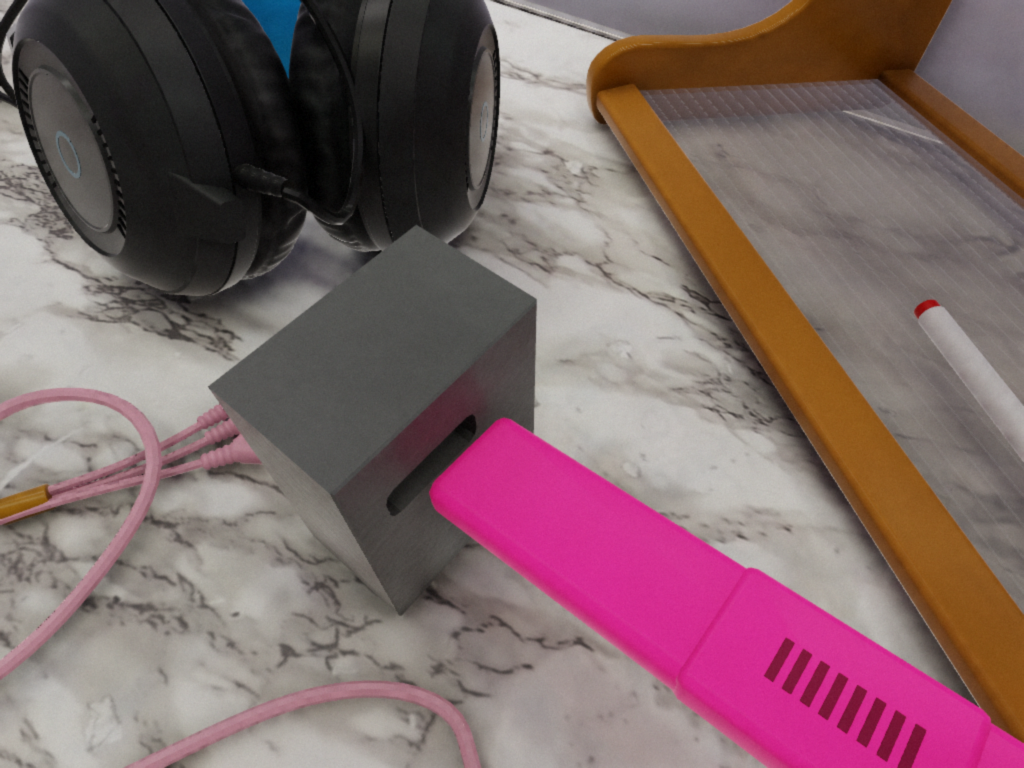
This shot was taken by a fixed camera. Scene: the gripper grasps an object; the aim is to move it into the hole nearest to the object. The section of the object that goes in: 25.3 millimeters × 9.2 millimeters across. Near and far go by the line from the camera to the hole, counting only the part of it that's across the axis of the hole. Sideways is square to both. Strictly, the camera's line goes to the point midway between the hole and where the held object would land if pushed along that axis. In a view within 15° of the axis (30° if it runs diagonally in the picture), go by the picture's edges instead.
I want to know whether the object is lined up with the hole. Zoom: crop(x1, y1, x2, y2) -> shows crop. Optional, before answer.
crop(340, 148, 960, 768)
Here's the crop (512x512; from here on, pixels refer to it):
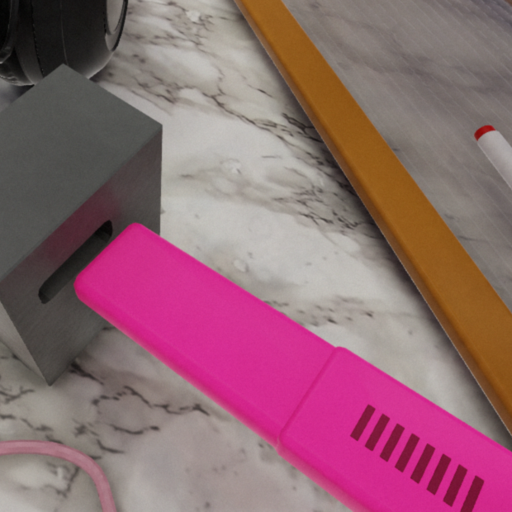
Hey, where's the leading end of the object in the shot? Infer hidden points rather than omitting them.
x=103, y=256
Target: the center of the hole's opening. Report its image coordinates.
x=77, y=261
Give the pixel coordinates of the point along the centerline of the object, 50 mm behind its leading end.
x=269, y=370
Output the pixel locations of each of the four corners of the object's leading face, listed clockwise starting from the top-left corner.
x=69, y=279, x=132, y=217, x=134, y=235, x=74, y=296
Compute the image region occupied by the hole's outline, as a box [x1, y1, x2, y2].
[36, 215, 113, 307]
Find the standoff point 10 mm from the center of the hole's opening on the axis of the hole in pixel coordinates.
x=106, y=284
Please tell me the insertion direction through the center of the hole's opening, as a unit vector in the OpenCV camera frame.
[-0.77, -0.53, 0.37]
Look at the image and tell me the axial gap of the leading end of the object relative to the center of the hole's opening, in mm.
3.6 mm
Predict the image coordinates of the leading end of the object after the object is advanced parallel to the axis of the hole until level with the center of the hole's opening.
x=93, y=248
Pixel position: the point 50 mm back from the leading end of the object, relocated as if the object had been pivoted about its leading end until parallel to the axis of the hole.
x=265, y=379
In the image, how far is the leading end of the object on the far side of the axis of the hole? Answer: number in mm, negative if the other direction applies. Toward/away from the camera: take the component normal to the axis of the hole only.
3.3
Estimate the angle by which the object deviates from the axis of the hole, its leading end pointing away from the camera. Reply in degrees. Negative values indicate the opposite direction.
6
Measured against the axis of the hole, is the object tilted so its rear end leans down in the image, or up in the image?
up
